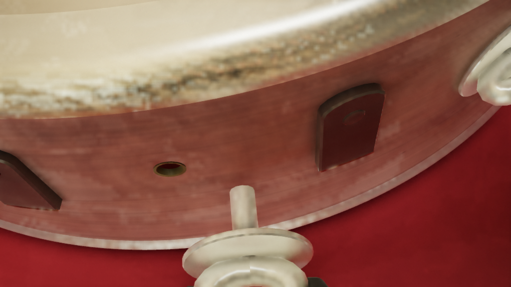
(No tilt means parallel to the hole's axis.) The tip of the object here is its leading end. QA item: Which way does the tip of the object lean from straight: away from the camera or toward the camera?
The tip leans 6° away from the camera.
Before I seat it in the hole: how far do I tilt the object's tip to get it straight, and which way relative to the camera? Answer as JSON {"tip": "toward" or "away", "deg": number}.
{"tip": "toward", "deg": 6}
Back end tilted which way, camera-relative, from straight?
Toward the camera.
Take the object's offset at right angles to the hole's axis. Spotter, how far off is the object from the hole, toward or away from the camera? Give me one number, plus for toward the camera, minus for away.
+7.1 mm
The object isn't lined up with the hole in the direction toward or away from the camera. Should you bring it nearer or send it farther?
Farther
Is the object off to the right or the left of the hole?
It's off to the right.
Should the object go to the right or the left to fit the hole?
It should go to the left.
